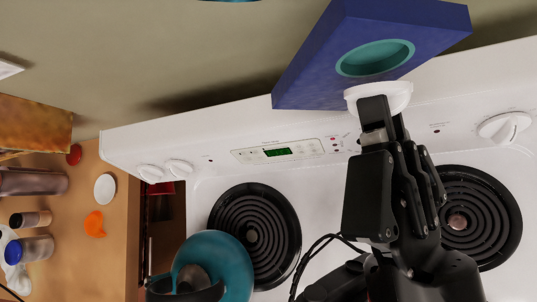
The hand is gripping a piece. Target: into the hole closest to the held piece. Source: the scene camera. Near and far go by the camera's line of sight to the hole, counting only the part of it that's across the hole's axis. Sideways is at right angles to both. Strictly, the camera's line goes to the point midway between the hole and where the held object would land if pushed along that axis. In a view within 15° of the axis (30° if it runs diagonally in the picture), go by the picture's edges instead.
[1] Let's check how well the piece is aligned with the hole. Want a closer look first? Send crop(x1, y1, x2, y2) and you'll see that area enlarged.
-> crop(310, 0, 430, 120)
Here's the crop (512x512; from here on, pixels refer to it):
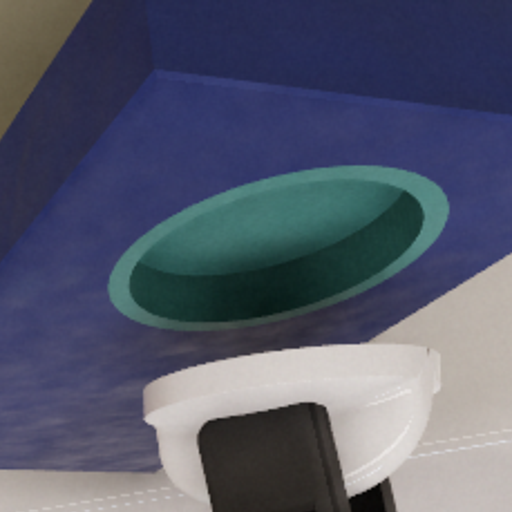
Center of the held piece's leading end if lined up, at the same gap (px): (287, 377)
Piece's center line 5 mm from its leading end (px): (285, 404)
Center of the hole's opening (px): (270, 259)
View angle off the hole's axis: 65°
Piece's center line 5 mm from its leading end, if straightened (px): (288, 402)
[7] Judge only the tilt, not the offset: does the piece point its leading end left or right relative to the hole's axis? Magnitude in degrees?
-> Right, 6°
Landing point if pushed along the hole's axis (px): (267, 259)
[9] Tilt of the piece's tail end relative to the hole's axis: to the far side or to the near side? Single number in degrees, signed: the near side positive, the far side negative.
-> -10
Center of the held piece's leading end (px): (284, 377)
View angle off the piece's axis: 80°
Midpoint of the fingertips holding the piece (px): (285, 415)
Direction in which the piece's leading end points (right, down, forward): [-0.05, -1.00, -0.03]
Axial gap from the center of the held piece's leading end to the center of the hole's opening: 24 mm
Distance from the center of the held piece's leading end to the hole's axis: 1 mm
